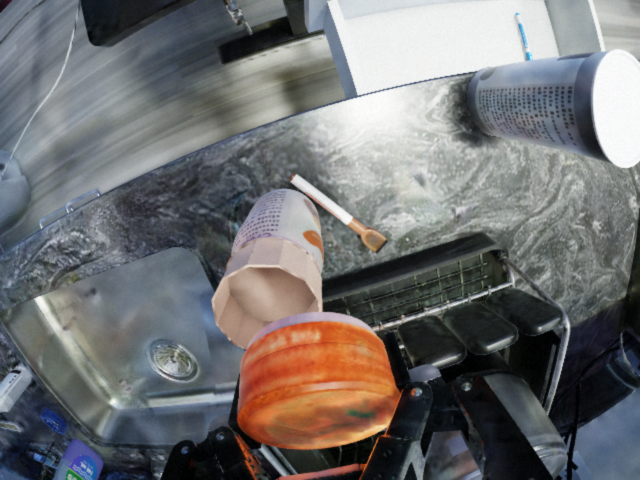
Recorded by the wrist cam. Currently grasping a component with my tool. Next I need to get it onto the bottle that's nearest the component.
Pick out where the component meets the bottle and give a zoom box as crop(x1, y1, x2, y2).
crop(190, 170, 500, 480)
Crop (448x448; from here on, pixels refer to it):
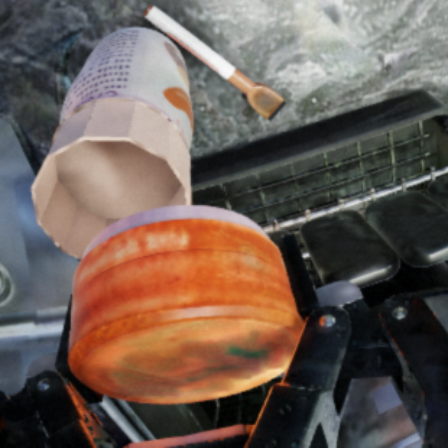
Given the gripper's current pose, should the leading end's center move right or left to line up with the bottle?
left
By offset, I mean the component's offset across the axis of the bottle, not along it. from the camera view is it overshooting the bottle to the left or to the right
to the right
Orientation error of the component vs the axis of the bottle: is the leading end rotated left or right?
left
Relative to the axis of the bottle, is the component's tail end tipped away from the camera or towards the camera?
away
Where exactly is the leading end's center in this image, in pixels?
[177, 267]
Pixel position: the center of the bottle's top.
[110, 208]
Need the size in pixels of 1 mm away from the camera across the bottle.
2.1
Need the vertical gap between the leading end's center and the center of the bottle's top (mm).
30 mm
